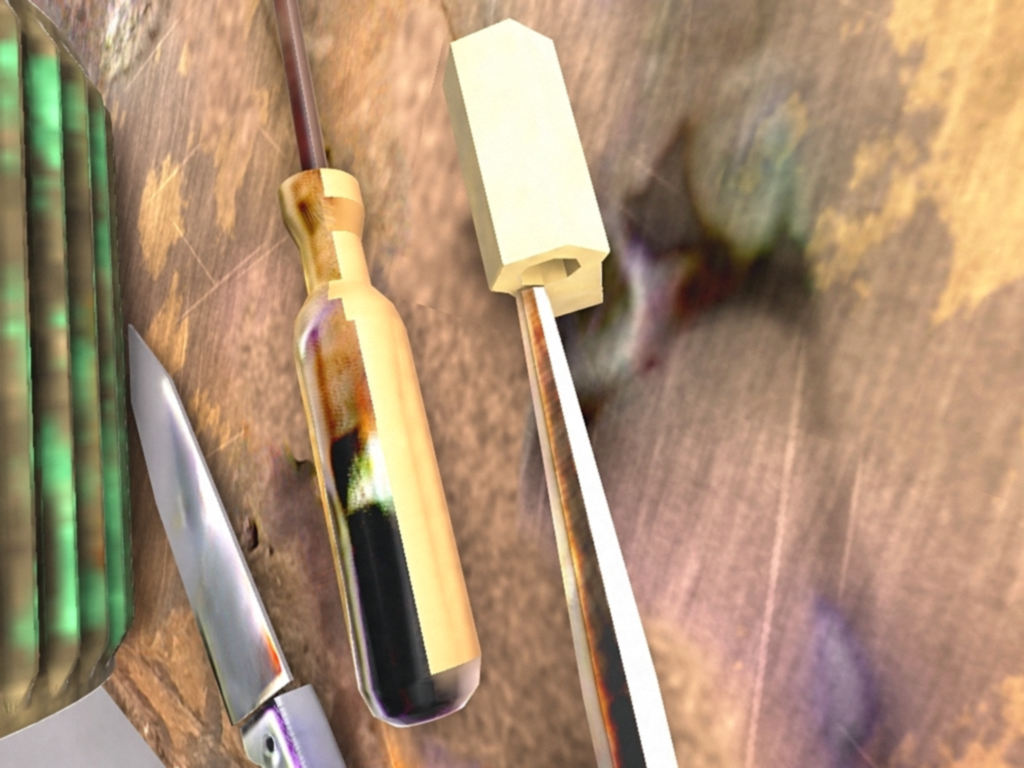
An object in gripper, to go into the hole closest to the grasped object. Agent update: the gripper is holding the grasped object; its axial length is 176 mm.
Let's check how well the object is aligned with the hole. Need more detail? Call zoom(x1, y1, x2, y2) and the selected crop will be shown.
zoom(430, 240, 660, 470)
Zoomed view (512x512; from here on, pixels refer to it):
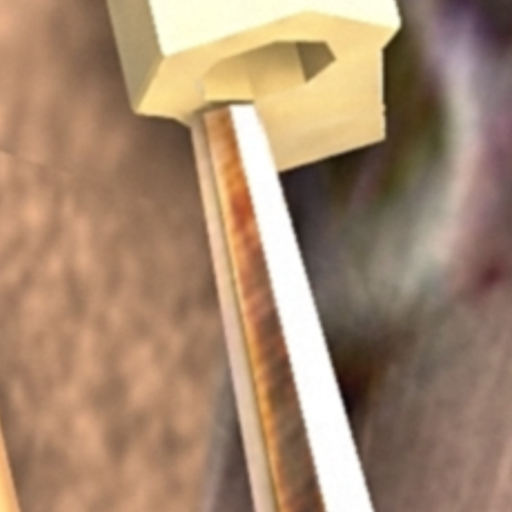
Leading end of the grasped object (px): x=224, y=118
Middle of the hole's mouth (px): x=264, y=71
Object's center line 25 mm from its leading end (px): x=290, y=409
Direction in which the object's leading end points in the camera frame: [-0.21, -0.96, 0.19]
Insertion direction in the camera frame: [-0.22, -0.95, 0.21]
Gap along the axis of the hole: 1 mm
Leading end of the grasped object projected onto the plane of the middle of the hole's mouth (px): x=222, y=106

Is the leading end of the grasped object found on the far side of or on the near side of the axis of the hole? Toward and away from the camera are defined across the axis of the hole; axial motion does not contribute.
Far side

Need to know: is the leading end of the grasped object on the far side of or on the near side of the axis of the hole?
Far side

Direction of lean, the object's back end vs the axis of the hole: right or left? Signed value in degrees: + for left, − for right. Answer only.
1
